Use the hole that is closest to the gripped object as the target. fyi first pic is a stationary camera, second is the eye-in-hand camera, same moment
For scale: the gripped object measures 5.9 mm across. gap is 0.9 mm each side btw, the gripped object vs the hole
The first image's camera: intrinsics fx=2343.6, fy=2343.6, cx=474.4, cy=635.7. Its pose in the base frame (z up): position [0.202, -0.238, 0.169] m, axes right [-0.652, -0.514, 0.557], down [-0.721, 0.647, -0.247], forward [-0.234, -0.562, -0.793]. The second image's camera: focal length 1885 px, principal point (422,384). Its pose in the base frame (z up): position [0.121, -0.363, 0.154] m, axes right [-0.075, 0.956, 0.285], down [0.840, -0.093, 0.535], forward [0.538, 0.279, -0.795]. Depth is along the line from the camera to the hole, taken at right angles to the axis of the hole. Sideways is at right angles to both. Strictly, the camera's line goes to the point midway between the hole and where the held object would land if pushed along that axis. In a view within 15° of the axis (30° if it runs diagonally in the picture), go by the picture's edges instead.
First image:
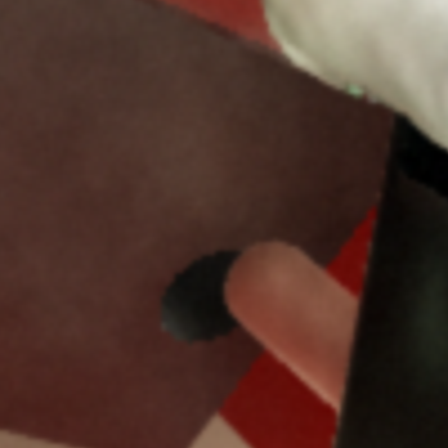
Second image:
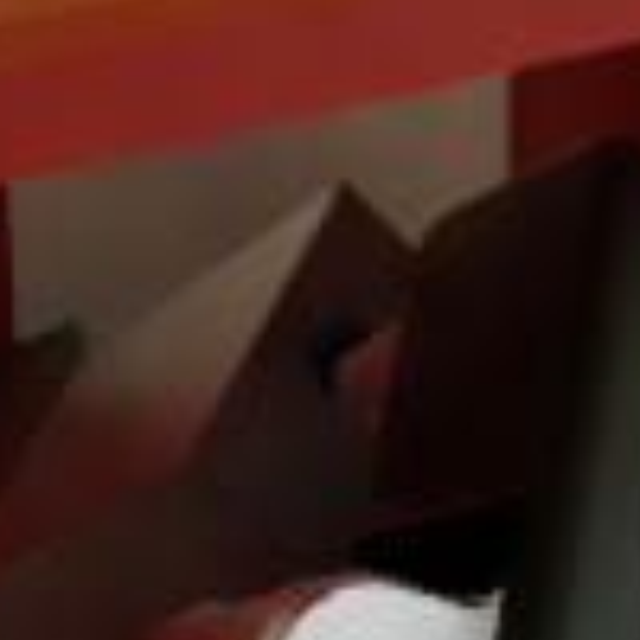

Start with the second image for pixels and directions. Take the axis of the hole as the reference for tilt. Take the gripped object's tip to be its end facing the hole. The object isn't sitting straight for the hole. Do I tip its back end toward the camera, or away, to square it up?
Away
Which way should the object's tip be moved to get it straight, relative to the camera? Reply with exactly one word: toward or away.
toward
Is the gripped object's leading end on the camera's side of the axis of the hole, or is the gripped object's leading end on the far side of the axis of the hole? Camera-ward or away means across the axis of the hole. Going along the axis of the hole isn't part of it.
Camera's side
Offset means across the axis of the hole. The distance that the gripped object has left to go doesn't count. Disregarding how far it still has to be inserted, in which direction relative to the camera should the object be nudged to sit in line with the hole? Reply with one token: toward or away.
away
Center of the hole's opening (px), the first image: (213,297)
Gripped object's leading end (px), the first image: (250,270)
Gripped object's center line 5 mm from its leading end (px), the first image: (297,310)
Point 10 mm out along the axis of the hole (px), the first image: (281,397)
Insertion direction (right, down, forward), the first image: [-0.49, -0.71, 0.51]
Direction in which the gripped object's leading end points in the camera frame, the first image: [-0.63, -0.59, 0.51]
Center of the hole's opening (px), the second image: (348,361)
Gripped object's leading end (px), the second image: (360,394)
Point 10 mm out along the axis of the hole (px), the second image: (441,306)
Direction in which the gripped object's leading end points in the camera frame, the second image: [-0.55, 0.31, 0.77]
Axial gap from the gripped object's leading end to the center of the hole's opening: 2.2 mm
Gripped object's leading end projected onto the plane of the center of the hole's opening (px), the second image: (340,406)
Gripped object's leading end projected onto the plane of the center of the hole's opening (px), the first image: (235,248)
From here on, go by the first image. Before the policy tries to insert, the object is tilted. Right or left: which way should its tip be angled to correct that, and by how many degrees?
Right, 11 degrees
